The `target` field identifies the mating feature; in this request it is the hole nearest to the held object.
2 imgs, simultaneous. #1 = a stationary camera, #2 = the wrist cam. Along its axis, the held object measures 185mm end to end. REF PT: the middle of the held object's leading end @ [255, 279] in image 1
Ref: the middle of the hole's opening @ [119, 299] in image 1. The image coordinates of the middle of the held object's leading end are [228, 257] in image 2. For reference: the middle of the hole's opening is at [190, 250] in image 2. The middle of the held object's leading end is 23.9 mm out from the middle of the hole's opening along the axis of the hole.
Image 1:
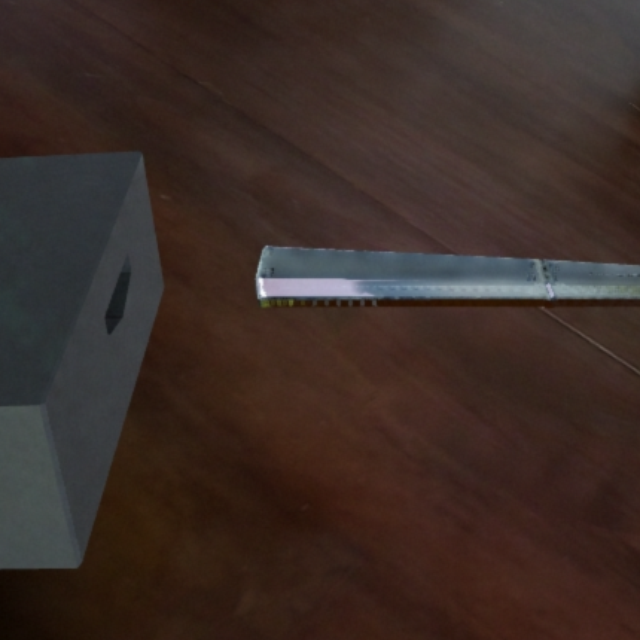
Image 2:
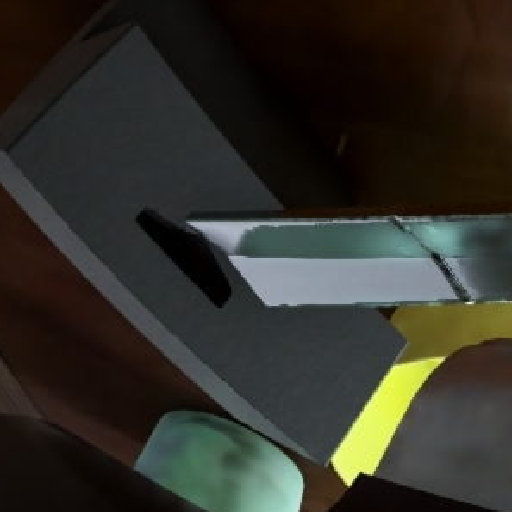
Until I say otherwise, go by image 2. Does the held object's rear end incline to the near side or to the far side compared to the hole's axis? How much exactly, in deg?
0 degrees
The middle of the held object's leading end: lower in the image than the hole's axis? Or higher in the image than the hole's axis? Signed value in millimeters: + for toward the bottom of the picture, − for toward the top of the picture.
-0.6
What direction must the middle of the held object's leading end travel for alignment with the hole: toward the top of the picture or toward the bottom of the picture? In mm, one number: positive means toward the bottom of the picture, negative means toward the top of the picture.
0.6
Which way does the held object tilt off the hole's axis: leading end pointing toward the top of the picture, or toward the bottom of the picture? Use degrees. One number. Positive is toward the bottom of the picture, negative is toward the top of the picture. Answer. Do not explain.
6
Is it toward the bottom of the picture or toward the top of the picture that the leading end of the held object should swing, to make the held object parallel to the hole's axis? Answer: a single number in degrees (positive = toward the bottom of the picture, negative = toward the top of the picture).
-6
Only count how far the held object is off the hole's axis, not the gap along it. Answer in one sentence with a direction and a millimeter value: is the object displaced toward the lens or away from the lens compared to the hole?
It is displaced 3.3 mm toward the lens.
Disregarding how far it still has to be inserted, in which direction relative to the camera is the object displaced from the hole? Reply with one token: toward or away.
toward
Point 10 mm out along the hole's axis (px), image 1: [175, 297]
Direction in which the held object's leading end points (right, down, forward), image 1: [-1.00, -0.01, 0.04]
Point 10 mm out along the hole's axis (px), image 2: [212, 256]
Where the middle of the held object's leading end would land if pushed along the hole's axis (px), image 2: [173, 242]
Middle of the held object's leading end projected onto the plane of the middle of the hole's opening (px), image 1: [122, 284]
